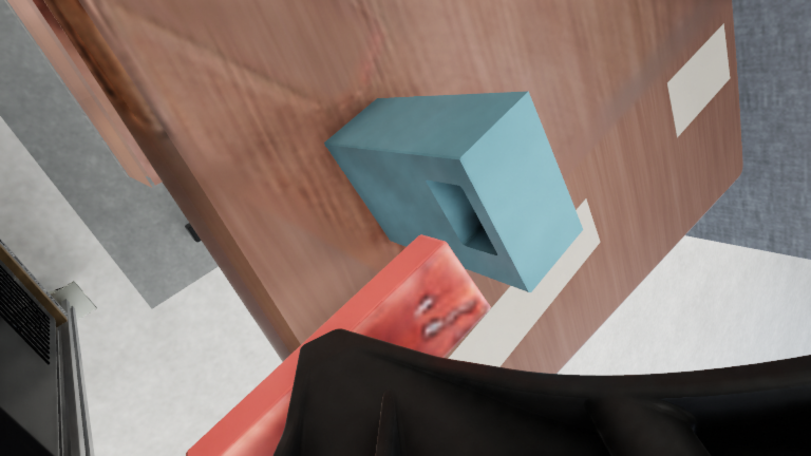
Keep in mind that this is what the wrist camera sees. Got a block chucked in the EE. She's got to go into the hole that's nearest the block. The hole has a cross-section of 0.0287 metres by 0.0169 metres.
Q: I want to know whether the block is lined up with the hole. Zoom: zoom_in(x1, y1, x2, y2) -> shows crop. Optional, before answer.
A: zoom_in(350, 160, 600, 410)
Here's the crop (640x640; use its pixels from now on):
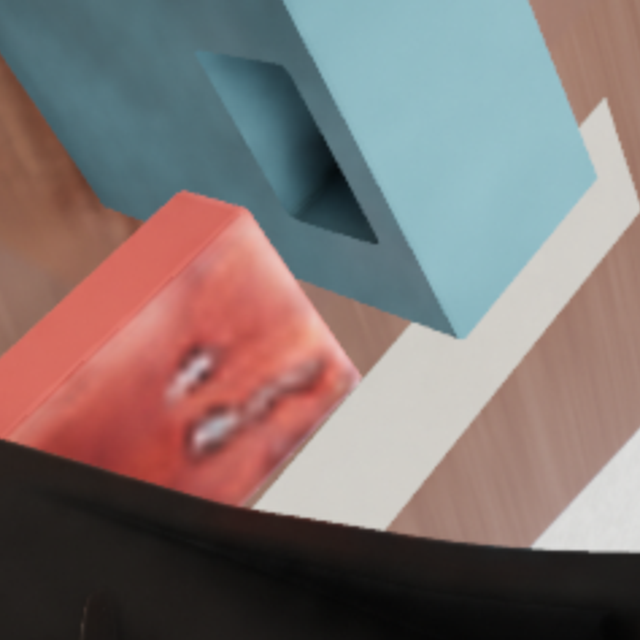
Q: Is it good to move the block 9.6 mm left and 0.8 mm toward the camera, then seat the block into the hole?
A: No. Swing the block's rear end 3° right and 3° toward the camera, pivoting on its leading end. Turn it 8° clockwise, as seen from its rear end. Then make that move, and slide it straight in.
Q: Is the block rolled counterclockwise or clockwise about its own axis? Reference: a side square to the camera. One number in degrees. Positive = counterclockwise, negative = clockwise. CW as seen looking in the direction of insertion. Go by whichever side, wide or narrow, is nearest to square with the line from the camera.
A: -31
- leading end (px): (274, 280)
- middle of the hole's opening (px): (287, 148)
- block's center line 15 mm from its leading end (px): (185, 369)
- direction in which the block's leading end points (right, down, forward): [0.71, -0.65, 0.27]
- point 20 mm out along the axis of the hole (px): (178, 263)
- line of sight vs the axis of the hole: 65°
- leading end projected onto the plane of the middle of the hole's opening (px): (344, 204)
